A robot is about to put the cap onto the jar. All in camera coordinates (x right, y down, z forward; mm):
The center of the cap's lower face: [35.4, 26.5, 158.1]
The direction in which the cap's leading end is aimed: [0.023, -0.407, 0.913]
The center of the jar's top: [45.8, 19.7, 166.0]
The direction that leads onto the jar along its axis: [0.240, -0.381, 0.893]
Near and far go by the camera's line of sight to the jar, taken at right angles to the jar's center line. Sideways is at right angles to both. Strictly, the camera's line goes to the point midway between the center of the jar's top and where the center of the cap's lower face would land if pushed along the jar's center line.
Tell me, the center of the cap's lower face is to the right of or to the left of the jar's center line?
left

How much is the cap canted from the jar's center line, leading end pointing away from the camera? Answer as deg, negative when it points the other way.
-1.8

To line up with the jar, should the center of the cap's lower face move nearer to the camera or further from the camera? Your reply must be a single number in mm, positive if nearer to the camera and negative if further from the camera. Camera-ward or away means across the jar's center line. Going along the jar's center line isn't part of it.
2.6

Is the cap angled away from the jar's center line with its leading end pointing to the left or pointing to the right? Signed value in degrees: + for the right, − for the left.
-12.5
